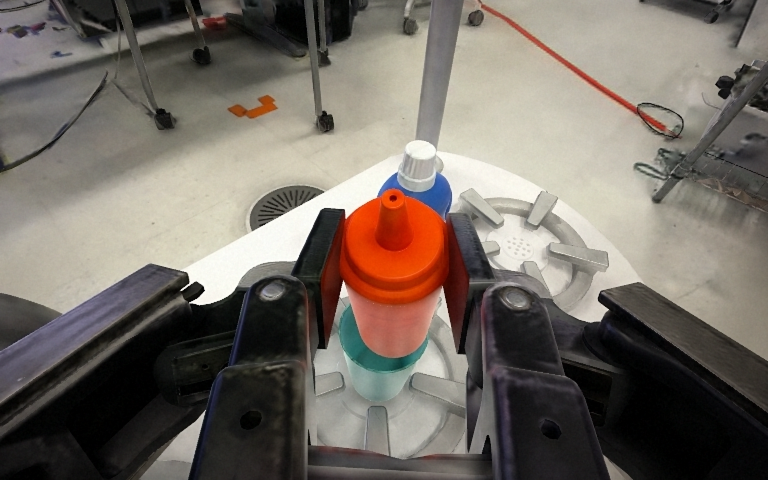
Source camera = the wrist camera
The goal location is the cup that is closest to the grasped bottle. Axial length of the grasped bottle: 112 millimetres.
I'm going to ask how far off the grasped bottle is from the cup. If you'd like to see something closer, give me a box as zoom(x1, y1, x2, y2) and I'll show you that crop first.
zoom(270, 100, 650, 480)
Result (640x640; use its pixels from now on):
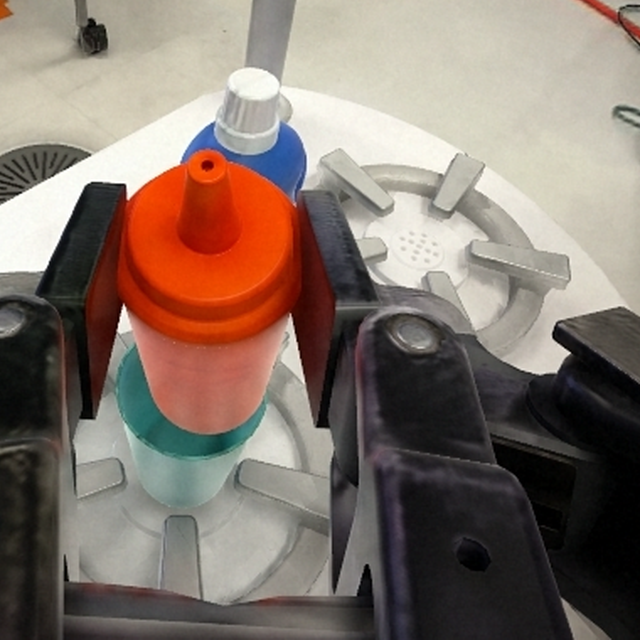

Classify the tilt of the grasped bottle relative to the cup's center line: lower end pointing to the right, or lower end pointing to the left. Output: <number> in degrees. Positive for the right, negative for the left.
2

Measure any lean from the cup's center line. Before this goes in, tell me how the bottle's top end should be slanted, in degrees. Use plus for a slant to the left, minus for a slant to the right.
-2°

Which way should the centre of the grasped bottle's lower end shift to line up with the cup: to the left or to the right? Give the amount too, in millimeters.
4.3 mm left

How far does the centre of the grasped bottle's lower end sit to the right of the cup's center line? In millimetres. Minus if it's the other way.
4.3

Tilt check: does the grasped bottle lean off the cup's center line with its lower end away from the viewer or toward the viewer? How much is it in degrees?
13 deg away

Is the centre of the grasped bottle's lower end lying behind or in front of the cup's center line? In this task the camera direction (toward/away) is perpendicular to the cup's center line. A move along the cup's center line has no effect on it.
In front

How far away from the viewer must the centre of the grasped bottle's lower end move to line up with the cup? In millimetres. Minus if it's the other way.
3.9

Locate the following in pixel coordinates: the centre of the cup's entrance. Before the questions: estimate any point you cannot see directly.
[192, 384]

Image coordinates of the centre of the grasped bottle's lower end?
[207, 374]

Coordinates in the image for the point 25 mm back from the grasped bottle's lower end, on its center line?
[207, 349]

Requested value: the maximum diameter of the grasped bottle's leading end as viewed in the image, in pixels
118

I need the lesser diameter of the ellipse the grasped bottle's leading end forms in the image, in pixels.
116

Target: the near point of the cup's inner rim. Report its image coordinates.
[181, 455]

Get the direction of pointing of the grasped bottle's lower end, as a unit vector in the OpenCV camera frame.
[0.02, 0.46, 0.89]

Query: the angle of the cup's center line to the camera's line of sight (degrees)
27

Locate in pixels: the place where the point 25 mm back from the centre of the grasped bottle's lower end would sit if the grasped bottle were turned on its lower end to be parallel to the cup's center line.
[214, 329]

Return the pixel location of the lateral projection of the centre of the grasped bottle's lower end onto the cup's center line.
[194, 360]
